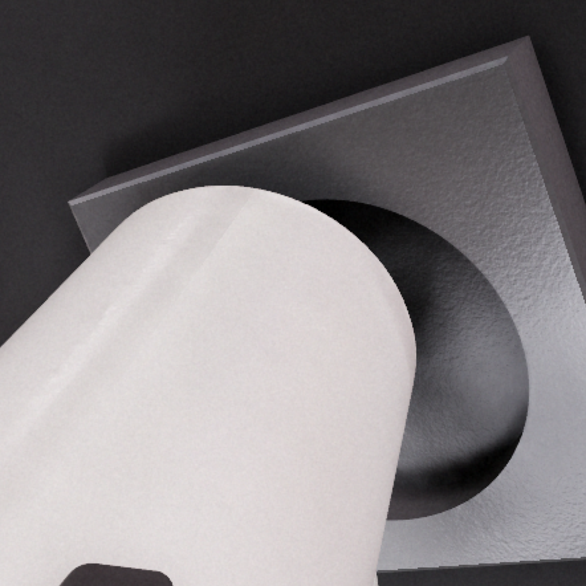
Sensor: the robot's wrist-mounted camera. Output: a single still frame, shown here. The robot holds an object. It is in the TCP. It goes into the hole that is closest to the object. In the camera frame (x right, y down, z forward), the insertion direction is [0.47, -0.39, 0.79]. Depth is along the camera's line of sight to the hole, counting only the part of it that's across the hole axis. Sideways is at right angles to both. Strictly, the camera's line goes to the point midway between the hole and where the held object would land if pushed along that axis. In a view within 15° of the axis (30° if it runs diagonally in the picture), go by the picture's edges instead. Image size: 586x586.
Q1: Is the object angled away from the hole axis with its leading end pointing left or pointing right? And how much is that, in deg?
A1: left, 10 degrees
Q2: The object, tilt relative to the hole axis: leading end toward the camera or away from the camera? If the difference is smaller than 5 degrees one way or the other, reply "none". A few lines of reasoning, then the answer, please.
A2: If it were straight, the object would be seen about 36° from end-on
It's seen about 39° from end-on
Its tail end leans 39 - 36 = 3° away from the camera, so its leading end points toward the camera
Final answer: none
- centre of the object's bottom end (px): (250, 329)
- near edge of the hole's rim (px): (457, 248)
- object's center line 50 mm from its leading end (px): (166, 487)
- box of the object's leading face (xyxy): [99, 183, 415, 457]
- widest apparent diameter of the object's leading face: 331 px
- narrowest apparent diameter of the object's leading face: 256 px
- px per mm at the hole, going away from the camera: 3.9
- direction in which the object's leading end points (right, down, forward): [0.35, -0.53, 0.78]
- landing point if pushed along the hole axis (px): (266, 312)
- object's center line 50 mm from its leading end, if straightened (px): (132, 449)
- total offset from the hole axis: 20.7 mm
